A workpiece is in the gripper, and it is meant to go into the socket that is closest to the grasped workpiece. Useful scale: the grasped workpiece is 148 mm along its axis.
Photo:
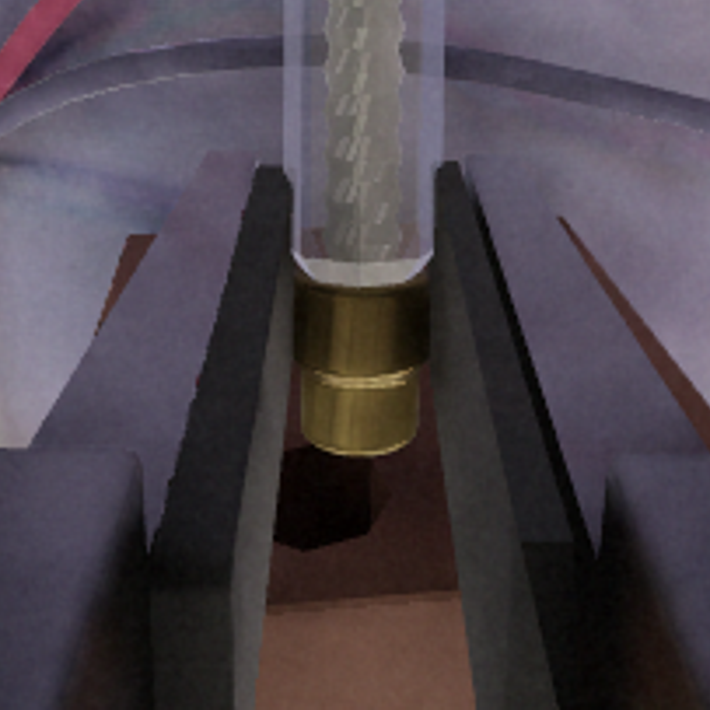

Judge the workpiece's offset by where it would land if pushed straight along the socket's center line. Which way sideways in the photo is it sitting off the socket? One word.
right
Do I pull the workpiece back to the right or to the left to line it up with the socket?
left
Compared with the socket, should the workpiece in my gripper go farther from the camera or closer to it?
It should go farther from the camera.
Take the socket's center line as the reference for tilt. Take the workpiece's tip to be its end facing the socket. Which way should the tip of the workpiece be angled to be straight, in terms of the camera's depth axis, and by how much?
Away from the camera, 10°
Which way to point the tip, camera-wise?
Away from the camera.
